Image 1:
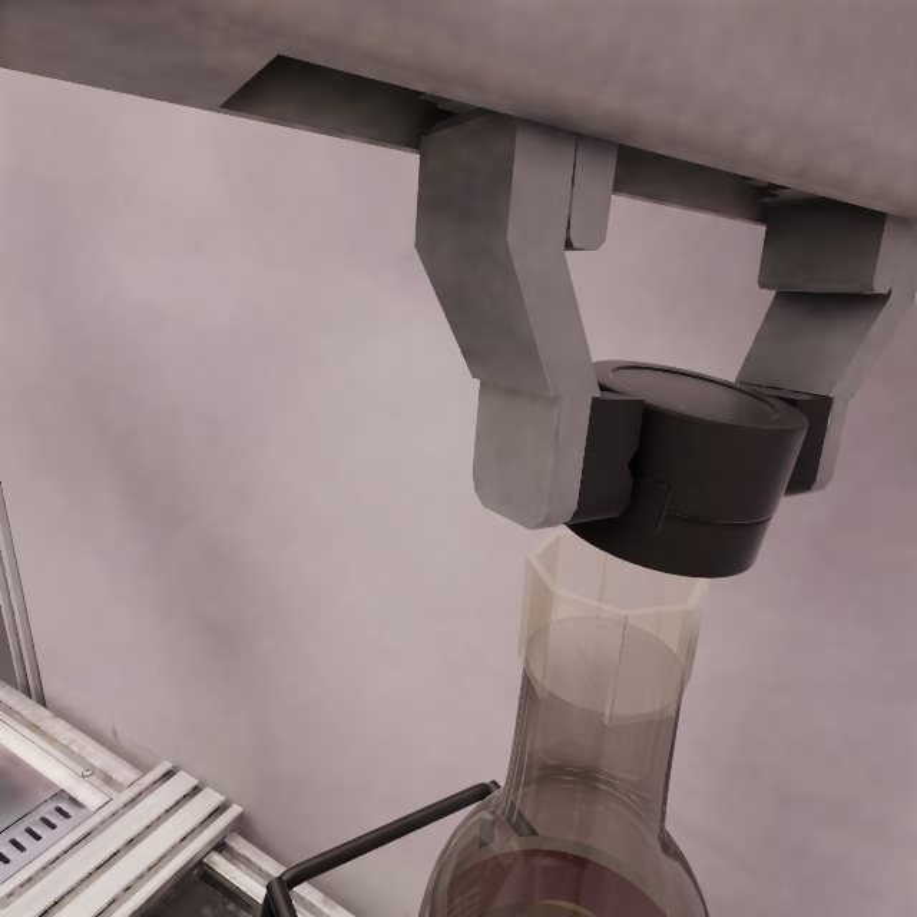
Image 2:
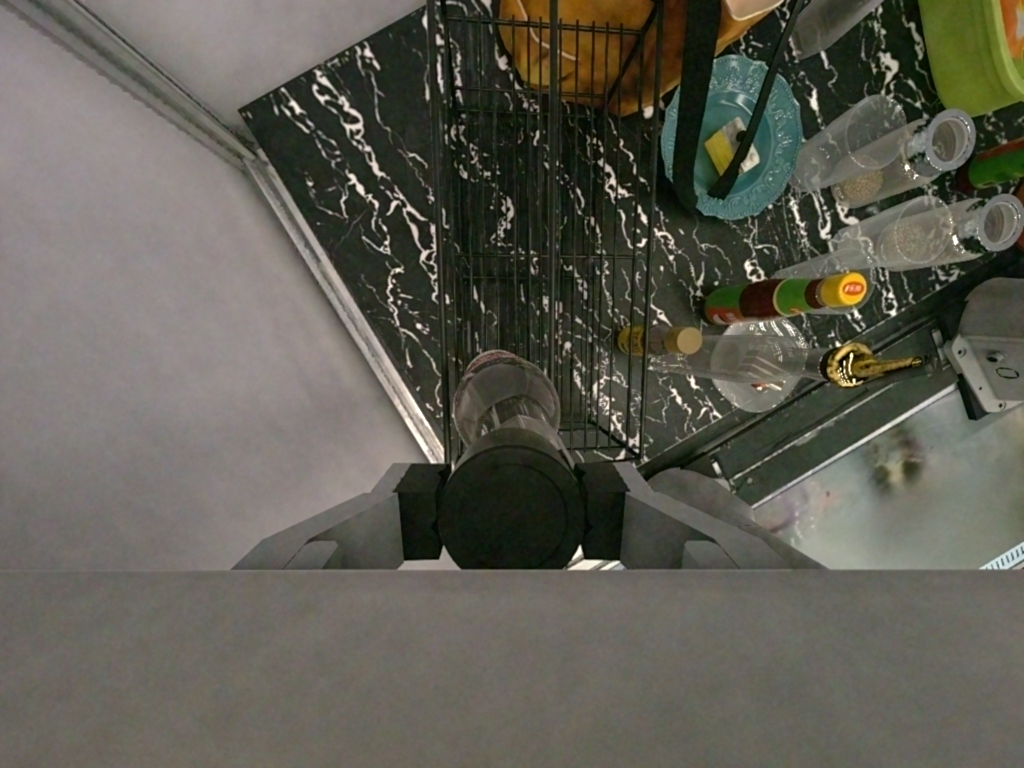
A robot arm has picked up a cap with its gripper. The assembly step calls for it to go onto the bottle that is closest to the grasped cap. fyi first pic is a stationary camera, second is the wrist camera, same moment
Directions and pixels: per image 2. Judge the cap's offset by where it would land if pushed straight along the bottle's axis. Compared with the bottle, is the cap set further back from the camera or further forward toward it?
Further forward

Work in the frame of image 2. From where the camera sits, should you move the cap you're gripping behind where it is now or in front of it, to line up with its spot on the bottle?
Behind

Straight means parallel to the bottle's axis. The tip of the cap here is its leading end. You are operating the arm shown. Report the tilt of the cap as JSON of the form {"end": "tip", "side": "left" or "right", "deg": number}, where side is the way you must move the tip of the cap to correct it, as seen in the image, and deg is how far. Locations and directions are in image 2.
{"end": "tip", "side": "left", "deg": 4}

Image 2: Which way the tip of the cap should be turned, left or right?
It should be turned to the left.

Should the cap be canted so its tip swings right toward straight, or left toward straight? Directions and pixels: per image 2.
Left

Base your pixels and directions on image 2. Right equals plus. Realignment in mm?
6 mm

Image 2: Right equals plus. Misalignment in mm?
-6 mm

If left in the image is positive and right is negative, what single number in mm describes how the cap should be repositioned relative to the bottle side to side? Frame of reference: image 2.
-6 mm

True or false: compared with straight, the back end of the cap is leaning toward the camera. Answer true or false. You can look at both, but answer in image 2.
true

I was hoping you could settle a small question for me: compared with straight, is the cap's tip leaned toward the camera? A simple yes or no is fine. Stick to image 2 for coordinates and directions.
No

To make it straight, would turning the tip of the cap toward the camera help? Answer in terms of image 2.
Yes
